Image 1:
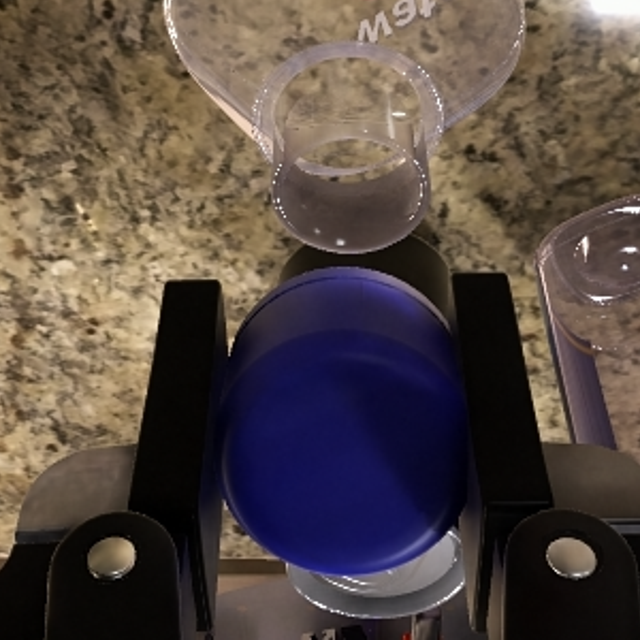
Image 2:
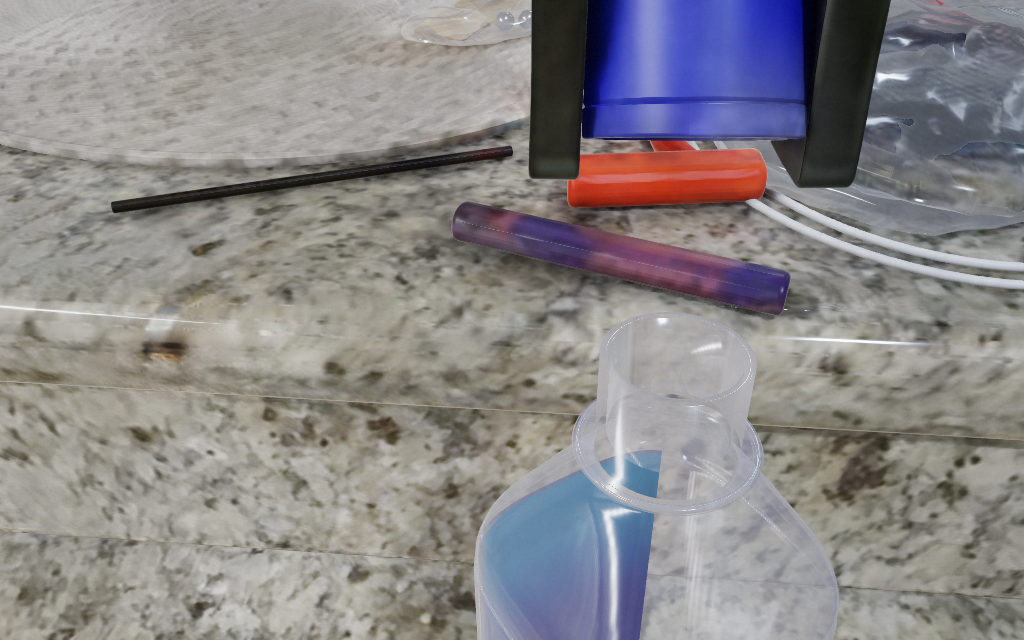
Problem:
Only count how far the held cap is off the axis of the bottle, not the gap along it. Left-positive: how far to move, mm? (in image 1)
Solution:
-1.7 mm

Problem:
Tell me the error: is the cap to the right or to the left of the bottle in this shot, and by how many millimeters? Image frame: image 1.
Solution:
To the left, 1.7 millimeters

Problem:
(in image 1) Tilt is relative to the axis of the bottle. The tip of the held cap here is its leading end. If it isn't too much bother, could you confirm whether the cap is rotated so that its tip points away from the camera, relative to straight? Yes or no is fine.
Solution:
Yes

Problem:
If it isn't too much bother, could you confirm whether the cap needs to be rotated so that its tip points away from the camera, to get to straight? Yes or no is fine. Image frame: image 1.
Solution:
No
